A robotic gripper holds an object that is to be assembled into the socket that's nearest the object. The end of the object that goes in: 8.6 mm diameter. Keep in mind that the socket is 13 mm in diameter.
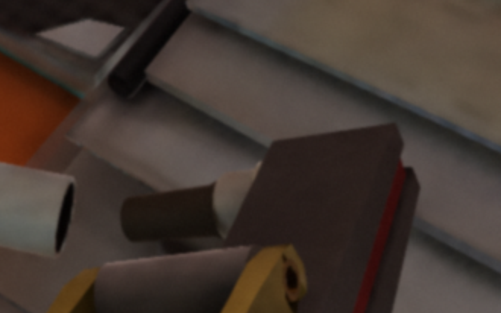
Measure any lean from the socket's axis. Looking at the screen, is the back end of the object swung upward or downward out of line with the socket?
upward
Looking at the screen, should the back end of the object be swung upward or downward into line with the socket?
downward
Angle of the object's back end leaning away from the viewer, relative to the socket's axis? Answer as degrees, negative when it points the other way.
-18
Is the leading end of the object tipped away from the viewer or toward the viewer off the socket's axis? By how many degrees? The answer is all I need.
18 degrees away
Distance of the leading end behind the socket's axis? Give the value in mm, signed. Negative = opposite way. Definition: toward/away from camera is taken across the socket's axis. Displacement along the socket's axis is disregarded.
-2
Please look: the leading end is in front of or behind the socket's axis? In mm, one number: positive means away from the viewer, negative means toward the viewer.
-2
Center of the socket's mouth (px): (65, 217)
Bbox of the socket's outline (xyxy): [55, 182, 74, 253]
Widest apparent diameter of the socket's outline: 72 px
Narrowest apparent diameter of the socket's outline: 13 px
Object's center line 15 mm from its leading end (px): (205, 211)
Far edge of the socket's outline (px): (71, 219)
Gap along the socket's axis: 12 mm
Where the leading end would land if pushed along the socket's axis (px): (65, 207)
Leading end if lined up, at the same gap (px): (128, 231)
